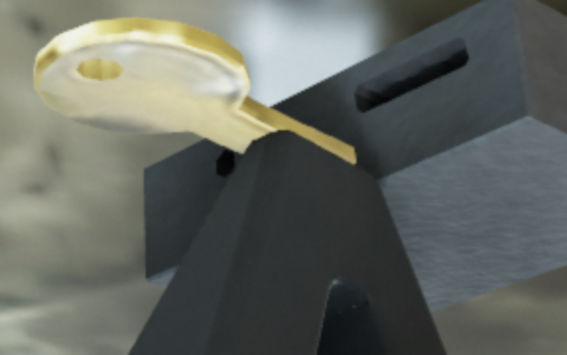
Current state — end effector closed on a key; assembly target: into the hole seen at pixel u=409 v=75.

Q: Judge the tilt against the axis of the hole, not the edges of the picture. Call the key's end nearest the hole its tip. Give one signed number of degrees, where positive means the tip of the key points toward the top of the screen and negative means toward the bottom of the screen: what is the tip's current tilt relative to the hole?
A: -3

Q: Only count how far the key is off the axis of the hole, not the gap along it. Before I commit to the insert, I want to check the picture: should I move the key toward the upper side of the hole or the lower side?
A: Move it toward the upper side in the picture.

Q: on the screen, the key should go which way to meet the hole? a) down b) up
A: b
